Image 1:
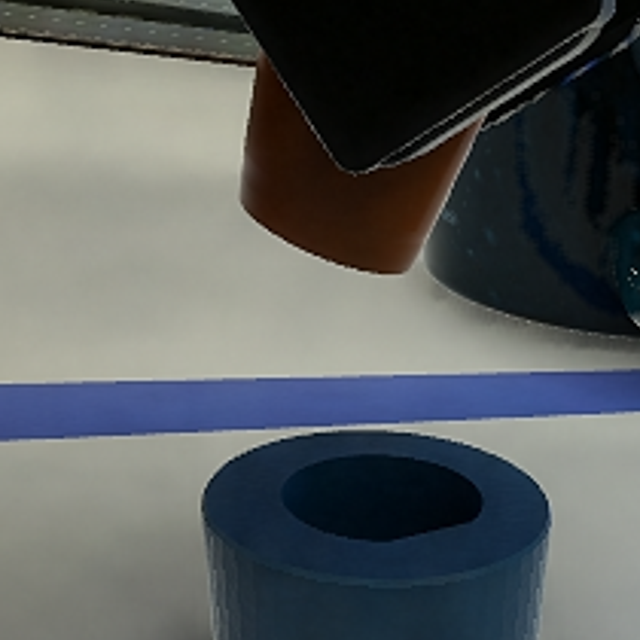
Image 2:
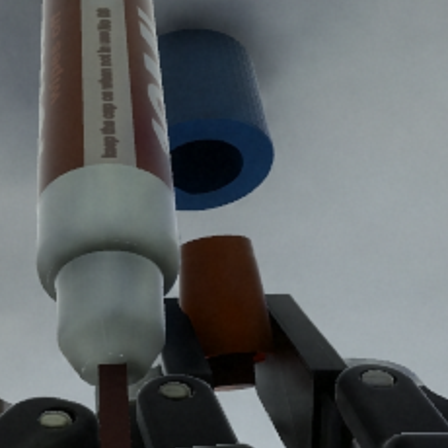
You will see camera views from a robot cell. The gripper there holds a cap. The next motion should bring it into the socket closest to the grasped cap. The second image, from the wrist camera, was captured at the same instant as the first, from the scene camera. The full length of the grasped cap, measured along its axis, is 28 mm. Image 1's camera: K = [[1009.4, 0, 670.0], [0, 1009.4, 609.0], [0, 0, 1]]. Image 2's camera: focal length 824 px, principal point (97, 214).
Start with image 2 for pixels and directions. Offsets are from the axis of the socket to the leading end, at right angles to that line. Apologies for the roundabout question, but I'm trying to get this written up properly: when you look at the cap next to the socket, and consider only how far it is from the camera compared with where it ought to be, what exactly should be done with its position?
Move it farther from the camera
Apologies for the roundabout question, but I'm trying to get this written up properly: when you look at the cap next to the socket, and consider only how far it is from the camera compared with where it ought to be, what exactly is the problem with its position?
It's too close to the camera
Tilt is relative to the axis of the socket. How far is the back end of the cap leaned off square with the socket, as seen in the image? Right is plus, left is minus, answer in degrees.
-2.7°
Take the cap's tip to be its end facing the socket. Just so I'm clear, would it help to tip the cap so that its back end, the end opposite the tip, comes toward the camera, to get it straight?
Yes
